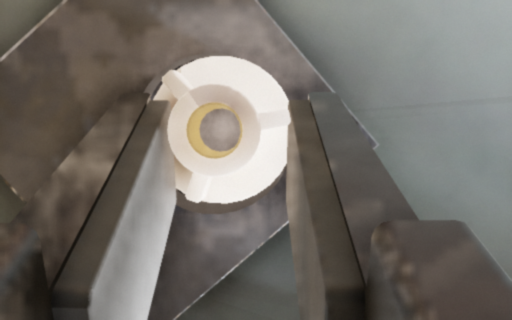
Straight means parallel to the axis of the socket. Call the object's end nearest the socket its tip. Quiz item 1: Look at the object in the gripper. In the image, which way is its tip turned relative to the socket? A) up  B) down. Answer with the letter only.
B

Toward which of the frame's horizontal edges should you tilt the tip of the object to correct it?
Toward the top edge

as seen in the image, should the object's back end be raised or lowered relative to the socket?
it should be lowered.

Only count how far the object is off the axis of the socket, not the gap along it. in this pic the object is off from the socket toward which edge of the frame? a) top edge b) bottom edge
a

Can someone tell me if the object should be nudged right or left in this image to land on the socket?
It should be nudged left.

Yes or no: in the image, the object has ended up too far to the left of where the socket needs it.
No
